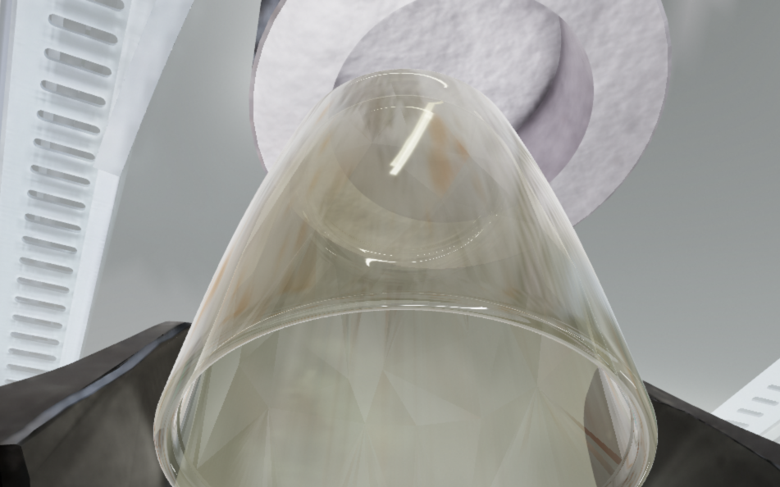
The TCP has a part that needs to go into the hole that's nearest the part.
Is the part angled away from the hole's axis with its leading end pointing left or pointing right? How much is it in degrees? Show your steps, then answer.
Leading end at (404, 173)
50 mm back along its center line: (404, 330)
If it were straight, that would be at (431, 332)
The difference has a component of 24.5 px left
At about 5.44 px/mm, that's 24.5 / 5.44 = 4.5 mm
Its back end leans asin(4.5 / 50) = 5° that way, so its leading end points right
Final answer: 5° right

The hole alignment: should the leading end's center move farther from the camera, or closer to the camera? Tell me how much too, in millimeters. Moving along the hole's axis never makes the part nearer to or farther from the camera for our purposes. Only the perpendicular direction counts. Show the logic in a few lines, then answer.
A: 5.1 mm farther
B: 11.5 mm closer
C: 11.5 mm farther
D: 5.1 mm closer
Leading end at (404, 173), hole at (461, 120)
Gap along the axis ≈ 23.6 mm
Pushed straight in, it lands at (395, 120)
Its miss has a component of 16.7 px closer to the camera
Scale that way ≈ 3.26 px/mm
Offset = 16.7 / 3.26 = 5.1 mm
Final answer: A

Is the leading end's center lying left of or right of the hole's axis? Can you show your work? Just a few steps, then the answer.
Leading end at (404, 173), hole at (461, 120)
Gap along the axis ≈ 23.6 mm
Pushed straight in, it lands at (395, 120)
Its miss has a component of 63.8 px left
Scale that way ≈ 3.81 px/mm
Offset = 63.8 / 3.81 = 16.7 mm
Final answer: left

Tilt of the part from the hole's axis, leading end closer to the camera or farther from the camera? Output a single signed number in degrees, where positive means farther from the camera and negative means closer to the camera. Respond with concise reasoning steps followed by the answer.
If it were straight, the part would be seen about 36° from end-on
It's seen about 35° from end-on
Its back end leans 36 - 35 = 1° closer to the camera, so its leading end points farther from the camera
Final answer: 1

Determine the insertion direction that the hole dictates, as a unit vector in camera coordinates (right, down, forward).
[-0.08, -0.68, 0.73]

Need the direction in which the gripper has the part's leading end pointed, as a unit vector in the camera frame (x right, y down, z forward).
[0.01, -0.67, 0.74]

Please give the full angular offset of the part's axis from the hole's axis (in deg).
6
